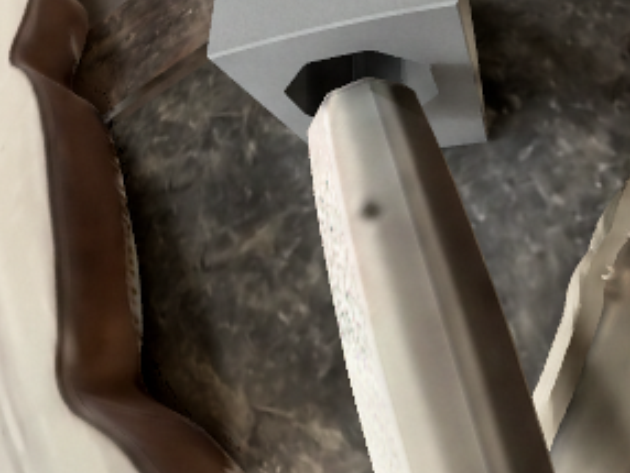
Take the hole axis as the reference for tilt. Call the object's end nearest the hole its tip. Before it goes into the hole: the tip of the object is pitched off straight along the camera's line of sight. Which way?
Away from the lens
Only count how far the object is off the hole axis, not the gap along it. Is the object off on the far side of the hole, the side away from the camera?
No
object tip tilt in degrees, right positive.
-10
